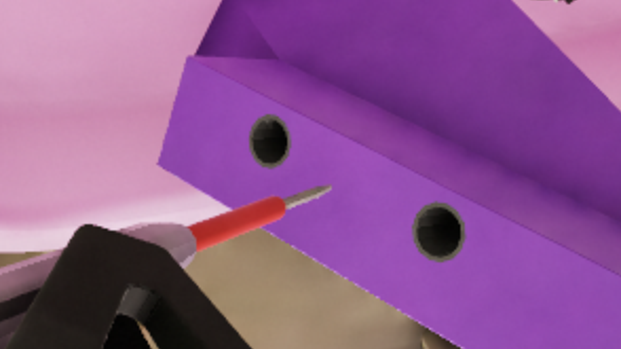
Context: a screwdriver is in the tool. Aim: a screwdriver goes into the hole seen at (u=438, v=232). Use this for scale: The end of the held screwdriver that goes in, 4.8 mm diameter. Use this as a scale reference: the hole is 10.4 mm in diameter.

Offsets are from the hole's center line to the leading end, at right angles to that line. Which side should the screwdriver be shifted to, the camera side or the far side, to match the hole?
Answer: The camera side, 17 mm.
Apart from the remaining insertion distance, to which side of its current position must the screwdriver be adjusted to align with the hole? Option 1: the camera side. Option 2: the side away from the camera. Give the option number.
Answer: 1
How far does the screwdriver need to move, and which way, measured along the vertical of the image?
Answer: 12 mm toward the bottom
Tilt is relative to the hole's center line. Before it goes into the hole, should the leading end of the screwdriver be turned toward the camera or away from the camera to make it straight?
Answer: toward
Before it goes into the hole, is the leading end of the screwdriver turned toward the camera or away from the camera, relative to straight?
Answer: away
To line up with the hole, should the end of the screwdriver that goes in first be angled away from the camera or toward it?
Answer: toward
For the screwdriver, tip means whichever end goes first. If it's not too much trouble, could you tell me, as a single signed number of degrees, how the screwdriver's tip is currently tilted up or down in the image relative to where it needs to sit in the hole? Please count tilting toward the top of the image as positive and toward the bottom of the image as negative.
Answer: +8°
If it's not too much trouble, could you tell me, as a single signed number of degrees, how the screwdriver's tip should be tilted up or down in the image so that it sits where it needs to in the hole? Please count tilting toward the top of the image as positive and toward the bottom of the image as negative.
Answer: -8°
